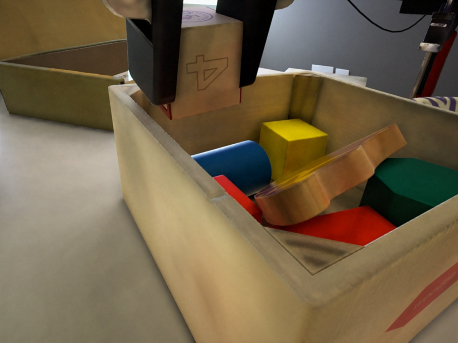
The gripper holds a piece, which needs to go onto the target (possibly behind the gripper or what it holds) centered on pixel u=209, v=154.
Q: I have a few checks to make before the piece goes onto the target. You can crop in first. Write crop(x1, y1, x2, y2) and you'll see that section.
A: crop(20, 0, 290, 270)
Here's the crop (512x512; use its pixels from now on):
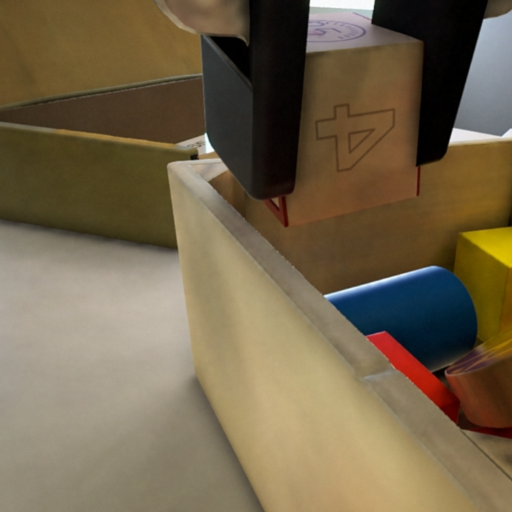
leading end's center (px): (325, 184)
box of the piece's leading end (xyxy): [235, 149, 420, 229]
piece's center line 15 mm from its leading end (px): (322, 112)
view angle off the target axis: 63.4°
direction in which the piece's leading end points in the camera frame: [-0.04, 0.78, 0.63]
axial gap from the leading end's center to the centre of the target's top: 31 mm
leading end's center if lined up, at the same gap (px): (364, 174)
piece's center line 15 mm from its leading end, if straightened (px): (325, 110)
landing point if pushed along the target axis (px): (325, 311)
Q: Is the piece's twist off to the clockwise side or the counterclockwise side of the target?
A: clockwise
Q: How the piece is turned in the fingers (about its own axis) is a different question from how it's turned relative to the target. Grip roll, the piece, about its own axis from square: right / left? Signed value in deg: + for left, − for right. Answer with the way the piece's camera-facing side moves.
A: +6.9
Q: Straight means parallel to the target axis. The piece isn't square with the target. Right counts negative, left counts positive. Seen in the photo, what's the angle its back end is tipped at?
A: 2.0°
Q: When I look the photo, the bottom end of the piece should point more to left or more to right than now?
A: left
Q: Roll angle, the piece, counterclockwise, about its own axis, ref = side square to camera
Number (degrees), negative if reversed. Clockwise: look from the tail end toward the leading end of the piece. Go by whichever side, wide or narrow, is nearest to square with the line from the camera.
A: +24.0
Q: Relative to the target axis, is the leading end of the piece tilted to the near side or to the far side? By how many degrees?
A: far side, 9.0°
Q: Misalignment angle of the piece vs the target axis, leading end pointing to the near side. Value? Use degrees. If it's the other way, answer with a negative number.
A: -9.0
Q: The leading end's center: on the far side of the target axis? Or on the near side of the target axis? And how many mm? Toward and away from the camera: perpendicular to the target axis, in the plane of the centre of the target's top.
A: near side, 10 mm
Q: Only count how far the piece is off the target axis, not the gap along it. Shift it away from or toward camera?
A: Away
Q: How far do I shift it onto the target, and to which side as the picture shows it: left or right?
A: 8 mm to the right
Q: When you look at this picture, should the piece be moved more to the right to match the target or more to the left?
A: right
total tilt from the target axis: 9.2°
